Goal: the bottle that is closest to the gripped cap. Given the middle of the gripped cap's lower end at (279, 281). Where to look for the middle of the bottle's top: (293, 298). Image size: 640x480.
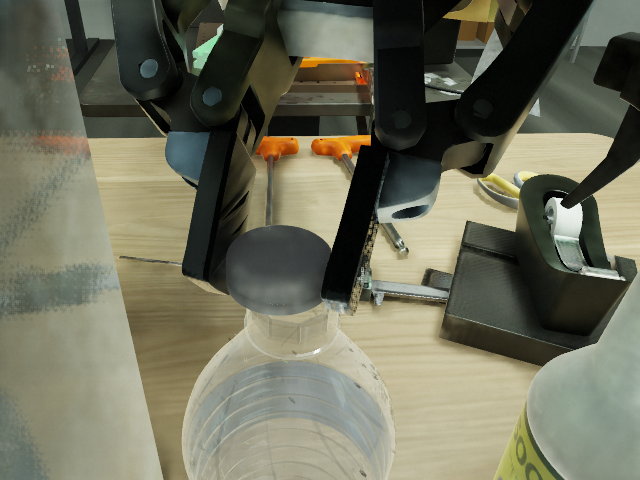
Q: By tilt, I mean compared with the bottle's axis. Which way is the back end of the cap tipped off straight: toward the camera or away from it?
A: The back end is tipped away from the camera.
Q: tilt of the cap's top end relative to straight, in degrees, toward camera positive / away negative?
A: -1.7°
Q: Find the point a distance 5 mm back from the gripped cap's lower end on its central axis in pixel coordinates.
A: (280, 265)
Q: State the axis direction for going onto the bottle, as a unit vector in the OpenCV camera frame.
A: [-0.05, 0.82, 0.57]
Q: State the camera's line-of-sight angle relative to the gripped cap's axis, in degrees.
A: 52.1
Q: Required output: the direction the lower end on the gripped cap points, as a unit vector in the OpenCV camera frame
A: [-0.06, 0.84, 0.55]
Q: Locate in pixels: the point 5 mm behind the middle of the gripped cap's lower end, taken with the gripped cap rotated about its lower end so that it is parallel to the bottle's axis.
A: (279, 266)
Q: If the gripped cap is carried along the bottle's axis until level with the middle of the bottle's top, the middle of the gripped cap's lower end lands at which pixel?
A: (279, 298)
